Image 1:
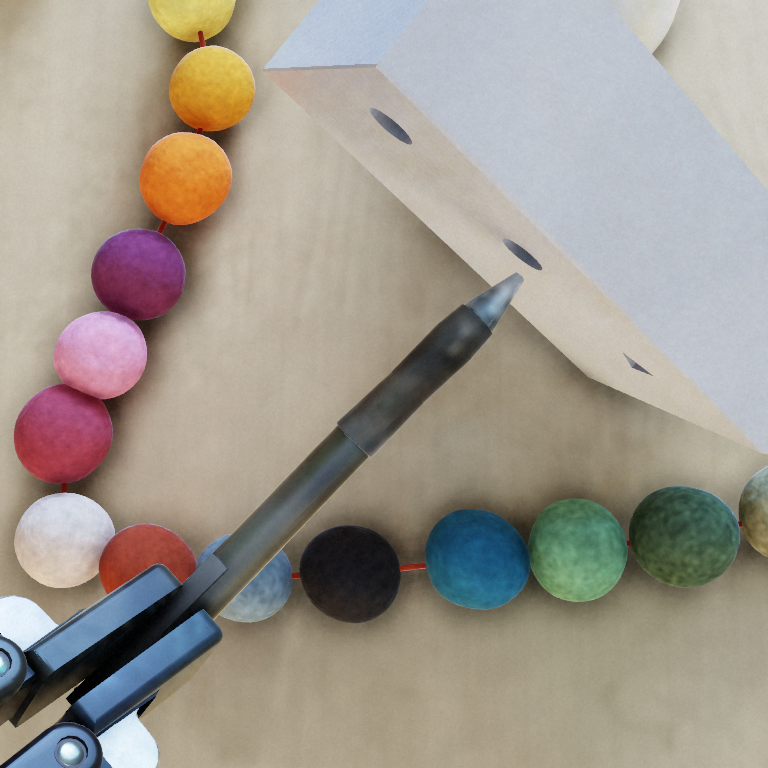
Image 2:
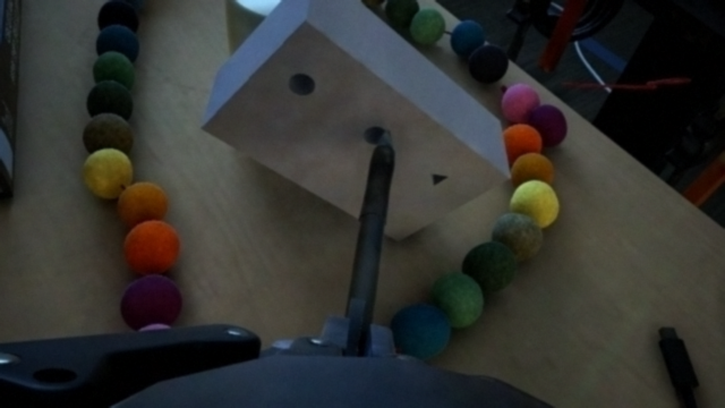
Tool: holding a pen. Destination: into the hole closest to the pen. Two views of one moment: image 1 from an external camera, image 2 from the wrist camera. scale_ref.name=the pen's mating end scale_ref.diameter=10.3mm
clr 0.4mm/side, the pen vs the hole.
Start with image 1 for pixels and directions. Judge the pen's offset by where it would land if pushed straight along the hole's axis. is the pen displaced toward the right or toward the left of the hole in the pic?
toward the right

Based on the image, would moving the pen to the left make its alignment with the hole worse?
No

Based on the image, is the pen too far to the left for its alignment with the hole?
No

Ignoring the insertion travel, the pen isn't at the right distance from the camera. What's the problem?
It's too close to the camera.

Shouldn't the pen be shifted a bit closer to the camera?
No

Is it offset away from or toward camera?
Toward

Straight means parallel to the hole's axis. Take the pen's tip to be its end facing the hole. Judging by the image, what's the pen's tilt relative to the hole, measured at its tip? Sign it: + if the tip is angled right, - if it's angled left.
6°

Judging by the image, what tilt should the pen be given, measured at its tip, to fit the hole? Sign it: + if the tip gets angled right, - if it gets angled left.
-6°
